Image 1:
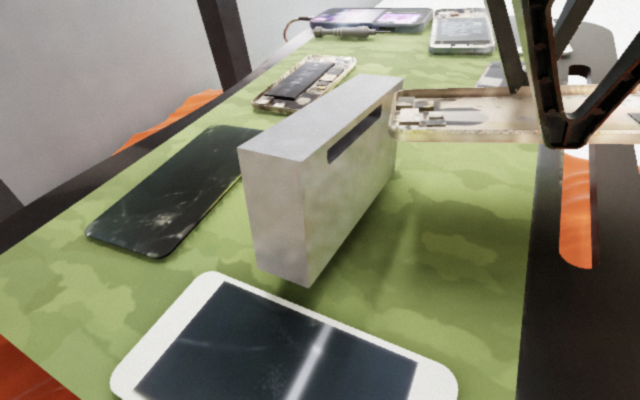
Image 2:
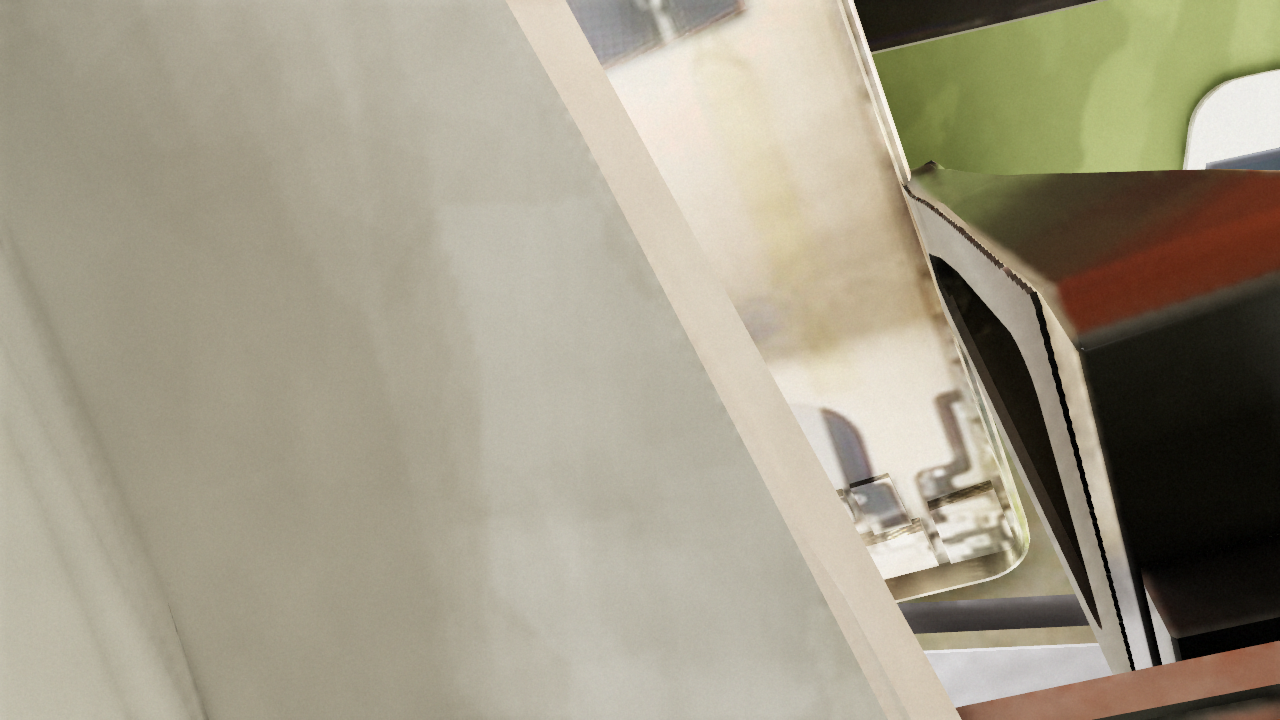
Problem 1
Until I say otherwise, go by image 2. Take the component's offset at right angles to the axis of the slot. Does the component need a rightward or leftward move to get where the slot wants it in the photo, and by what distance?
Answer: Rightward, 27 mm
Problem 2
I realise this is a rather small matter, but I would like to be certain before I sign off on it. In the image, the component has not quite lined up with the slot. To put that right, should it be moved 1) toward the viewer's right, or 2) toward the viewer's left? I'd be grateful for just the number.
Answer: 1
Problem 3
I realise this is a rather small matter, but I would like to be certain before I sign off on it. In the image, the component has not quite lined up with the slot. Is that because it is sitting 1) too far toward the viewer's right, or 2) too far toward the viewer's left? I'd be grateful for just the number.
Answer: 2
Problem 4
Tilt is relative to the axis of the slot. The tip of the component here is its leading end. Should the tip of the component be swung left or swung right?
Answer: It should be swung left.
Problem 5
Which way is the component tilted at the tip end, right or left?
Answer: Right
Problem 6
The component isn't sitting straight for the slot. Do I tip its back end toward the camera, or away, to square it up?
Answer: Away
